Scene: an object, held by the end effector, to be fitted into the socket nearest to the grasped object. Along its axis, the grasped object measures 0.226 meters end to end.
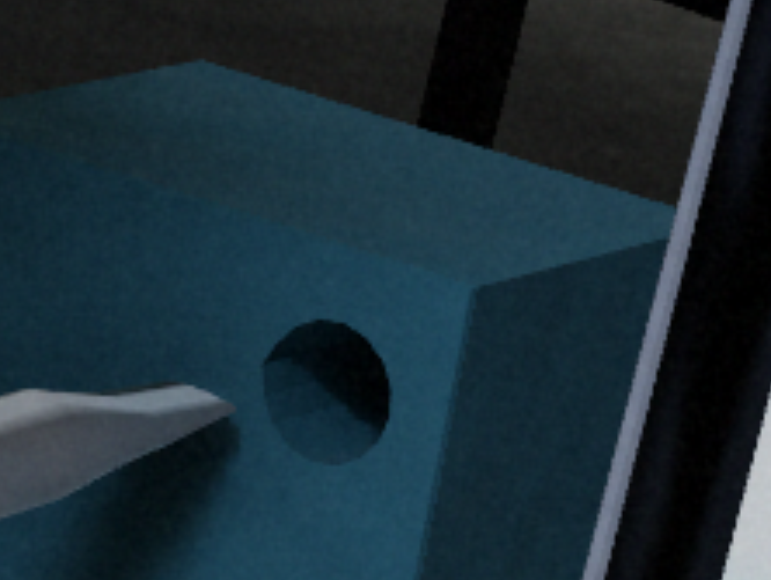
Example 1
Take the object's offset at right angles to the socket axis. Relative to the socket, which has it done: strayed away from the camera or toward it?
away
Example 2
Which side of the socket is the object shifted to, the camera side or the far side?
The far side, 7.7 mm.
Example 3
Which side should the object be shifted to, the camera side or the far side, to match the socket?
The camera side, 7.7 mm.
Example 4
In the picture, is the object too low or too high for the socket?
It's too high in the picture.
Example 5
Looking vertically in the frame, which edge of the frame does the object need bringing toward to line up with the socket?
The bottom edge
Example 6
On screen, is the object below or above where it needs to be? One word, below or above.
above
